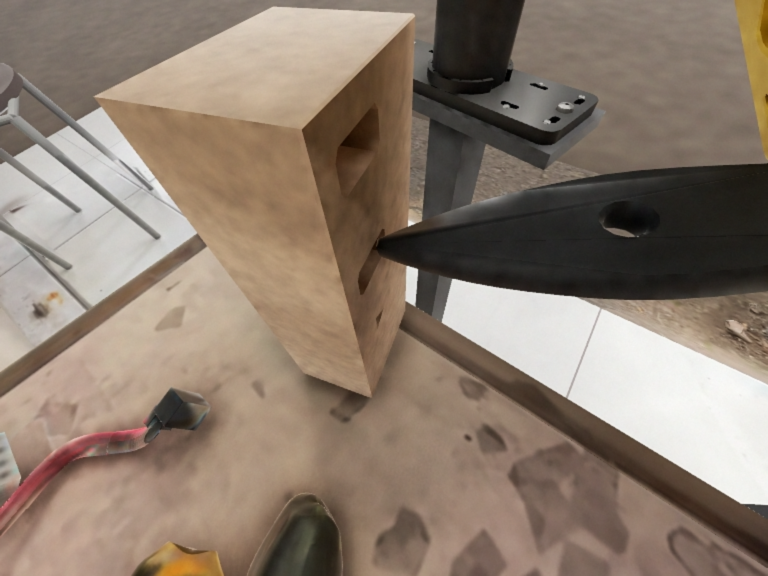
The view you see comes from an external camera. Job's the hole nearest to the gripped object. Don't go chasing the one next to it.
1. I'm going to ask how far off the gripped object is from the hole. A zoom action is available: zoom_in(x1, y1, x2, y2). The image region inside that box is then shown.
zoom_in(280, 70, 650, 440)
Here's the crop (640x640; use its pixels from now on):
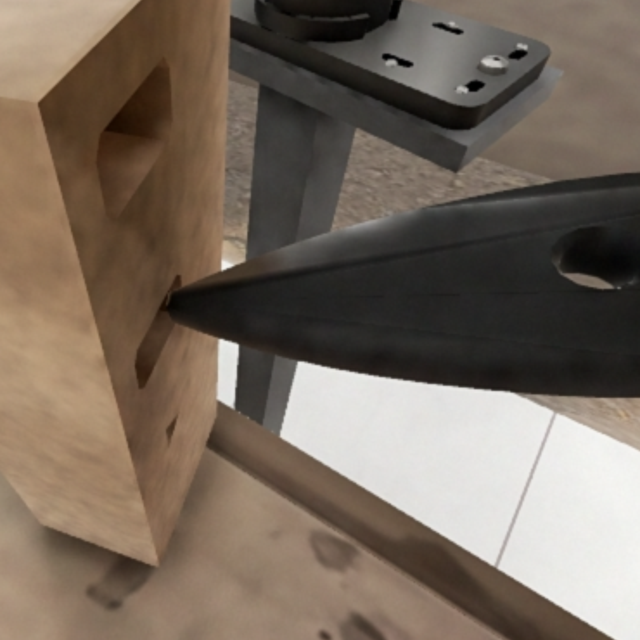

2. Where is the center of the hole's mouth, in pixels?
(160, 330)

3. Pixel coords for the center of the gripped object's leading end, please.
(170, 307)

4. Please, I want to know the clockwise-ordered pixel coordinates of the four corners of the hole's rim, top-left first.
(180, 267), (182, 308), (140, 395), (133, 358)

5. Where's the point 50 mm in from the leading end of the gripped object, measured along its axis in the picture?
(565, 282)

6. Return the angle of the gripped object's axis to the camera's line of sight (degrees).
72 degrees

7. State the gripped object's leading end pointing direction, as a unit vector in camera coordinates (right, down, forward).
[-0.96, 0.02, 0.29]

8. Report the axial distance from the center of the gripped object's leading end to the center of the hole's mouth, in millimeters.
1.5 mm

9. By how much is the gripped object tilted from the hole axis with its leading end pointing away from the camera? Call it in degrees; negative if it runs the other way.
3

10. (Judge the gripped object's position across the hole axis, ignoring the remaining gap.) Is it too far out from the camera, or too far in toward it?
Too far in toward the camera, 2.7 mm.

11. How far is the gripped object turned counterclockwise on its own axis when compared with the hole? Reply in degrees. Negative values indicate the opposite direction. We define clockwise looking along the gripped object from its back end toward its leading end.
4

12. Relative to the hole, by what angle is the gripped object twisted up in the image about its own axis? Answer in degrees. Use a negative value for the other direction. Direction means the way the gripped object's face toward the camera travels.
-4
